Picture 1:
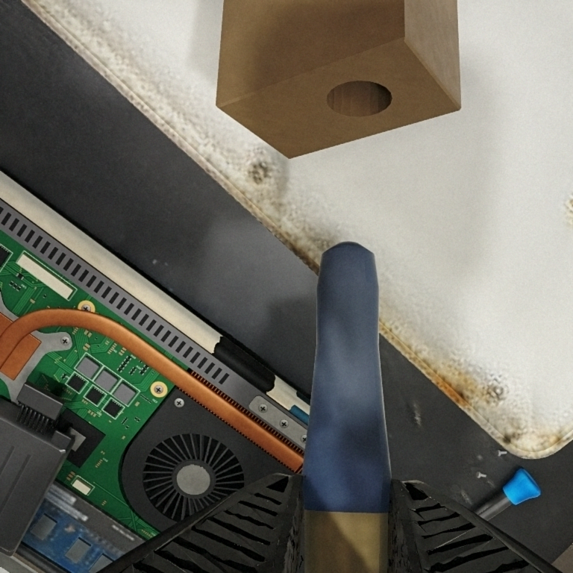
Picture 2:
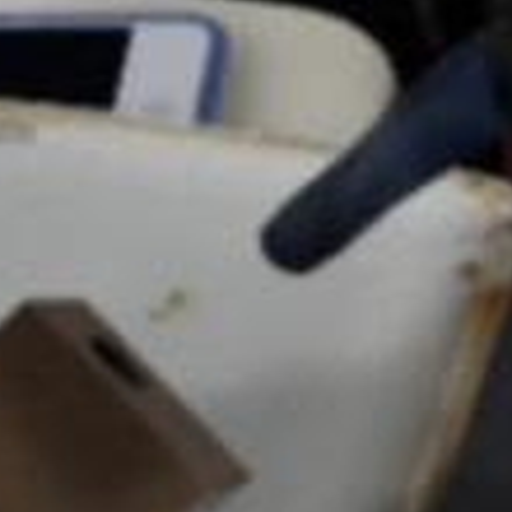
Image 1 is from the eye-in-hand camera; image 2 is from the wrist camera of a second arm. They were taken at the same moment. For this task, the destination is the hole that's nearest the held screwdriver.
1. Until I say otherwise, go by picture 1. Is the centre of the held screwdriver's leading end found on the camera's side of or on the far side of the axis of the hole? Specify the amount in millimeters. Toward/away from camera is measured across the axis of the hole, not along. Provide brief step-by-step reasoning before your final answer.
Picture 1: leading end at (348, 245), hole at (359, 99)
Picture 2: leading end at (272, 261), hole at (119, 364)
Let g be the gap along the axis, d the offset away from picture 1's camera, and s the offset to the right in picture 1
s ≈ -1.6 mm
In picture 1 it looks 24.6 mm out along the axis: 0.85 g + 0.53 d = 24.6
In picture 2 it looks 3.8 mm across the axis (right is positive): 0.65 d - 0.76 s = 3.8
Solving: g = 26.5 mm, d = 4.0 mm
So: far side, 4.0 mm
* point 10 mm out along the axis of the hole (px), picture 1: (358, 149)
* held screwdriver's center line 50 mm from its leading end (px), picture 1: (345, 550)
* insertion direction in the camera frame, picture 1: [0.04, -0.96, 0.29]
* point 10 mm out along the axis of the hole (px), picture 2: (168, 319)
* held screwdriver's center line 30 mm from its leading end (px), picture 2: (430, 130)
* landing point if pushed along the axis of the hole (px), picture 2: (139, 379)
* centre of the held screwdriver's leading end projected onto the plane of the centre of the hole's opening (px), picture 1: (350, 111)
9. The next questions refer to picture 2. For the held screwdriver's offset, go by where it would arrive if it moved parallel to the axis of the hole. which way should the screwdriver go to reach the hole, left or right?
left
